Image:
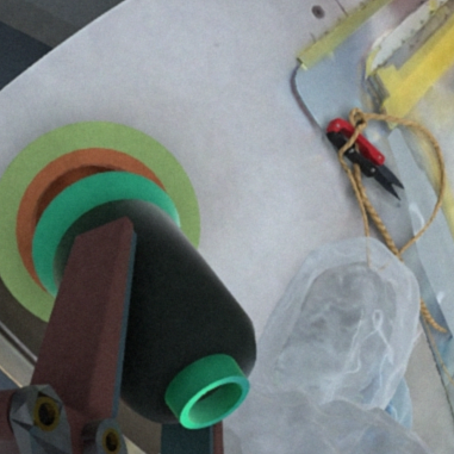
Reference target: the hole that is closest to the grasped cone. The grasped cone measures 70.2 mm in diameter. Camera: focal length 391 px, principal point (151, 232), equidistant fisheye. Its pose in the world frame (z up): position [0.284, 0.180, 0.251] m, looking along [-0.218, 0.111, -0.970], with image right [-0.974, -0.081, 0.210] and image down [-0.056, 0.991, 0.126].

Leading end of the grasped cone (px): (108, 245)
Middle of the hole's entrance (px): (96, 230)
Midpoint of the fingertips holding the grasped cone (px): (154, 278)
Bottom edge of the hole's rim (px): (98, 295)
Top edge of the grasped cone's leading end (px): (116, 171)
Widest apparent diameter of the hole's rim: 133 px
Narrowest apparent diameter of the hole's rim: 129 px
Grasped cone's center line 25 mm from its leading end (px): (126, 275)
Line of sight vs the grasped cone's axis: 34°
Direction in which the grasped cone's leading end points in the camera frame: [-0.38, -0.46, 0.80]

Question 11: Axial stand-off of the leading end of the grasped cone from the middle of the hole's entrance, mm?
Can't tell exactly when looking along the axis: probably 26 to 48 mm. A side view would help.
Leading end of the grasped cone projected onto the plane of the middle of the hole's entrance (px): (102, 235)
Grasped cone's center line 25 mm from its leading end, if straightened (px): (114, 255)

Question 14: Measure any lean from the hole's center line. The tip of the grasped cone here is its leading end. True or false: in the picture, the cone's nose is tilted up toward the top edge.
True

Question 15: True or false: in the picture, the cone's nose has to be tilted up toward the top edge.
False

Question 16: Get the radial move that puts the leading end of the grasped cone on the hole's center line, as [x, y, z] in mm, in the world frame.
[3.3, -2.8, 0.0]

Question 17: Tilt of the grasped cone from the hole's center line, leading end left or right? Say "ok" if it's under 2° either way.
Left

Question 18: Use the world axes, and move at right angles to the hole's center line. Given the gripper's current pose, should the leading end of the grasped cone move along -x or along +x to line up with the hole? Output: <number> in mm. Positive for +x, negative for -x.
+3.3

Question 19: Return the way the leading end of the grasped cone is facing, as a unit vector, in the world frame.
[0.22, -0.34, -0.92]

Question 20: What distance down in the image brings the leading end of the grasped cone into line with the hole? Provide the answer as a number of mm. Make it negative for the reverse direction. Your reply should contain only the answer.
-3.0

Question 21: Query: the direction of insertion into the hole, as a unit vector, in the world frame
[0.00, 0.00, -1.00]

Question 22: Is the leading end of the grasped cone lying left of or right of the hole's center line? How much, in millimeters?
3.0 mm right

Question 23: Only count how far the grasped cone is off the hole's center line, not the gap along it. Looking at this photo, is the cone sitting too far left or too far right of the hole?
It's sitting too far right.
